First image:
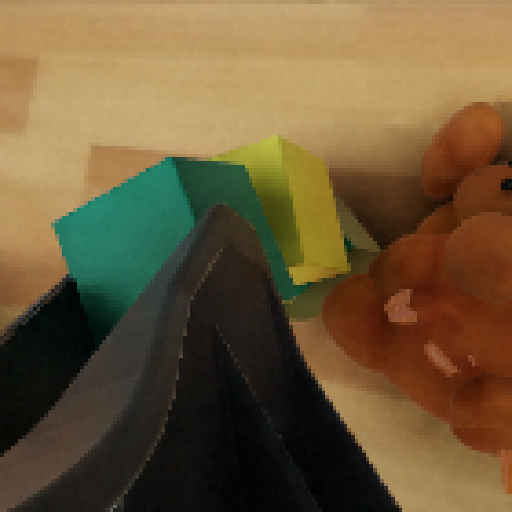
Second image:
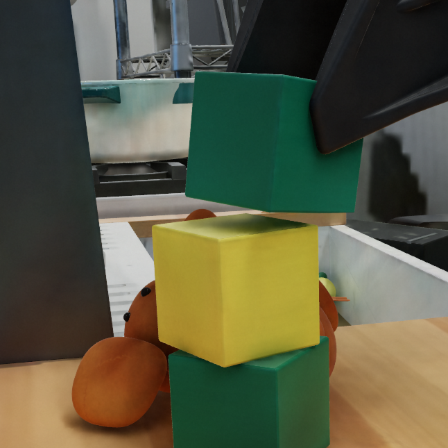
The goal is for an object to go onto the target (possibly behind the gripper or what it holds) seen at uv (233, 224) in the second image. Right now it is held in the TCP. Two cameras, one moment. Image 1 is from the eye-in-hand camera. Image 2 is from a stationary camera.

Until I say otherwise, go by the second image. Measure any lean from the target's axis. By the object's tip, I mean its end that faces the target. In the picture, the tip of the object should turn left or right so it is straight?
right

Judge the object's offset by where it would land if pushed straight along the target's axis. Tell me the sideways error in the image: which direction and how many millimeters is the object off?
Right, 8.7 mm

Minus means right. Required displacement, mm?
8.7 mm

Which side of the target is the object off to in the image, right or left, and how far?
Right, 8.7 mm

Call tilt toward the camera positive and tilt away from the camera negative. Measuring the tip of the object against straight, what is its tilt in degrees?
+3°

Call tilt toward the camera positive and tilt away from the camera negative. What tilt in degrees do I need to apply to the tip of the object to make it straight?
-3°

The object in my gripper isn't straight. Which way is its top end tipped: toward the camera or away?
Away from the camera.

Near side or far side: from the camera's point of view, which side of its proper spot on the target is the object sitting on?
Far side

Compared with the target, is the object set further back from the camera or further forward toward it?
Further back

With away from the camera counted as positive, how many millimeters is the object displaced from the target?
2.3 mm
